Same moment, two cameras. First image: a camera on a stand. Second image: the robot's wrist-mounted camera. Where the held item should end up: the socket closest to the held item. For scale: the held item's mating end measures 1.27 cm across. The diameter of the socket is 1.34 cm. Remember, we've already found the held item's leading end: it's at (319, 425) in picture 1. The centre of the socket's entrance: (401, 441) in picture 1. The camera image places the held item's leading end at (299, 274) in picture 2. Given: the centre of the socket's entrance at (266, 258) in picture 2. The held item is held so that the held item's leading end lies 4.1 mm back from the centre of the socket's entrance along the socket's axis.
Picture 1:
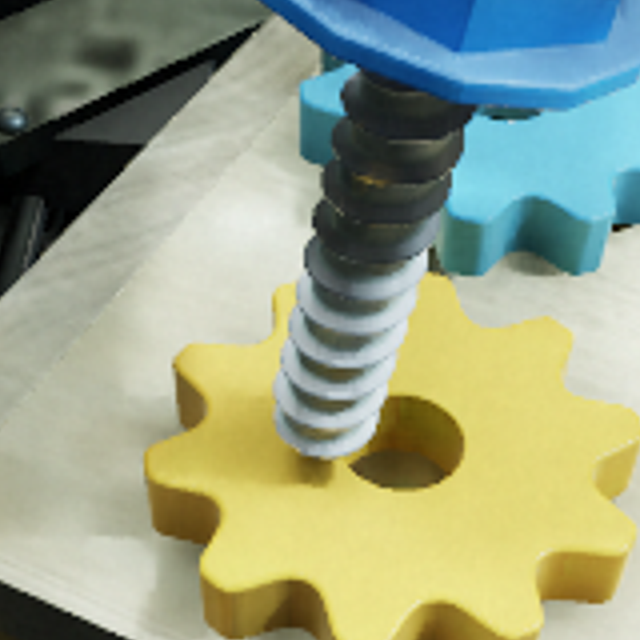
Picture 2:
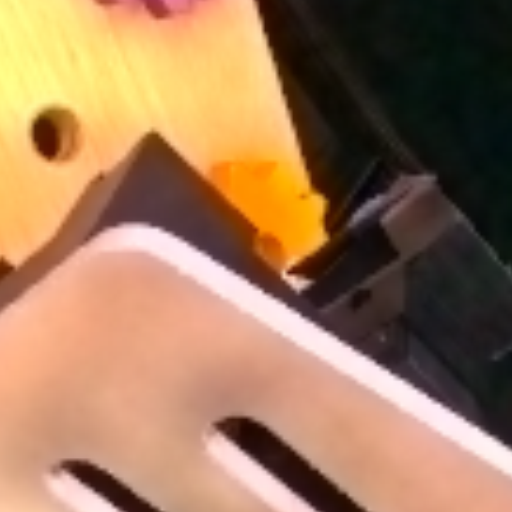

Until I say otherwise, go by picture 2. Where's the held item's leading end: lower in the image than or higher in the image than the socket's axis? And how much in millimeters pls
lower, 4.2 mm

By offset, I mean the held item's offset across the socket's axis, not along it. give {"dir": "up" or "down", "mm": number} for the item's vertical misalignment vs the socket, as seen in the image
{"dir": "down", "mm": 4.2}

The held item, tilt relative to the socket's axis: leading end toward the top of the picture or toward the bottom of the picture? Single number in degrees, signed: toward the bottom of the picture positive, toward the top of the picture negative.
+3

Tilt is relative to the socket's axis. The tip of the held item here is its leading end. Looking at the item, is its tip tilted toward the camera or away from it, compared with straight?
away

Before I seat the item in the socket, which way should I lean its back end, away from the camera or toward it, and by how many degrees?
Away from the camera, by 11 degrees.

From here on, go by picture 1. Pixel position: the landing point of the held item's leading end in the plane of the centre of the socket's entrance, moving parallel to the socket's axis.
(319, 451)

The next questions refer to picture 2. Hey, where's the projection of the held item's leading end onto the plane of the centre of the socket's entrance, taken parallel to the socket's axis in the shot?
(289, 274)

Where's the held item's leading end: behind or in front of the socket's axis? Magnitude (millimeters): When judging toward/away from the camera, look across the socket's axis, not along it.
behind, 7.9 mm

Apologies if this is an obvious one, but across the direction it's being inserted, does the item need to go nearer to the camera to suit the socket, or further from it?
nearer

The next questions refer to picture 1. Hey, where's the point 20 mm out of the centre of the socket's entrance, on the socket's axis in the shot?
(415, 299)

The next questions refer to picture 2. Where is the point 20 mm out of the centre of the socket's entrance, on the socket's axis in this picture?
(317, 258)

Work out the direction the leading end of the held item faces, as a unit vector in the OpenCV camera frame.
[-0.62, 0.10, 0.78]

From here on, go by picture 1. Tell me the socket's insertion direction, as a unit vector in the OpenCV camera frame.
[-0.08, 0.53, 0.84]

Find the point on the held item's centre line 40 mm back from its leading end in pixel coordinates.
(418, 66)

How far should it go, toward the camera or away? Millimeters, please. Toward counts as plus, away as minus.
-2.3 mm

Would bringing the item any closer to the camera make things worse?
Yes
